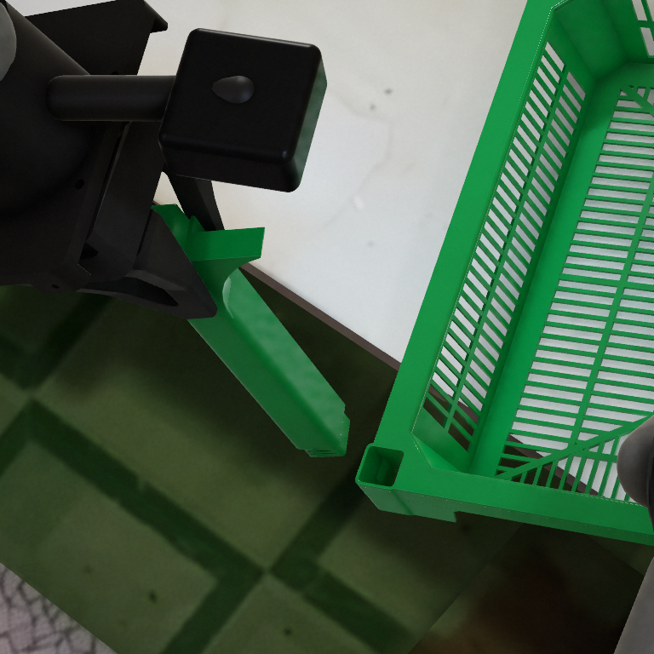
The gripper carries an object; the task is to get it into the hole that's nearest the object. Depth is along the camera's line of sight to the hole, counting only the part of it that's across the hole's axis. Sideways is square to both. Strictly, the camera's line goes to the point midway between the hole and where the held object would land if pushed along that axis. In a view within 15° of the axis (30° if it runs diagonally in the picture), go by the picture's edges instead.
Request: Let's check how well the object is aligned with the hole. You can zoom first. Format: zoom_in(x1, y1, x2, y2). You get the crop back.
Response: zoom_in(280, 380, 460, 560)
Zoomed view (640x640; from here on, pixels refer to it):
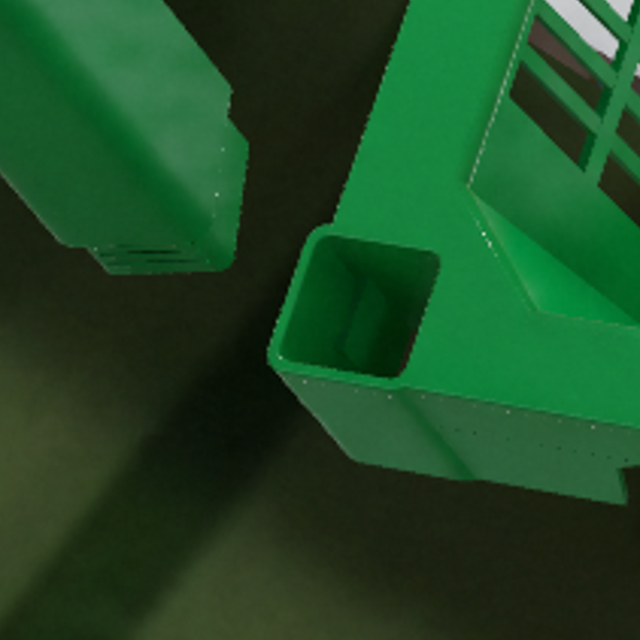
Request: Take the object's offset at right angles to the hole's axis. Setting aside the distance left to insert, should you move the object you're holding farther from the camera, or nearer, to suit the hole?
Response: Nearer
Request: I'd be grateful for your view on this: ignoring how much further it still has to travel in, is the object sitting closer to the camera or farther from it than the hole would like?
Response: farther
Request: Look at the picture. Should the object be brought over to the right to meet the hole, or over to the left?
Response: right
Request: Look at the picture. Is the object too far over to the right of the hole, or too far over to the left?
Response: left
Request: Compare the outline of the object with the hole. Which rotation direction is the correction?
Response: Clockwise
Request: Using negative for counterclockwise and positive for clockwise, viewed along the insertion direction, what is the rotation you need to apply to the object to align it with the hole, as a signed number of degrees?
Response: +12°
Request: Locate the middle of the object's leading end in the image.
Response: (176, 210)
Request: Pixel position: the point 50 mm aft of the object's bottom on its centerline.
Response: (13, 13)
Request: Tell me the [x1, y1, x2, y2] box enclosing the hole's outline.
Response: [275, 233, 445, 381]
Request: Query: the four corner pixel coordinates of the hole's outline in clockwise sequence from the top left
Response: (319, 233), (445, 254), (401, 381), (275, 359)
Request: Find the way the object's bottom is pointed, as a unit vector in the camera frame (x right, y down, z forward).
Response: [0.35, 0.46, 0.81]
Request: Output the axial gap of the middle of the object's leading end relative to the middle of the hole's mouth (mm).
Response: 29.2 mm
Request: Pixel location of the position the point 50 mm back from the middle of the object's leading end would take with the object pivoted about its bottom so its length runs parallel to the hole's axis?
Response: (9, 10)
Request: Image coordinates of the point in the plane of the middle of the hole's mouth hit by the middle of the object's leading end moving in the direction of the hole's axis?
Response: (267, 319)
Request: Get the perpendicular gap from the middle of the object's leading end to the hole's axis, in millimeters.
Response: 11.3 mm
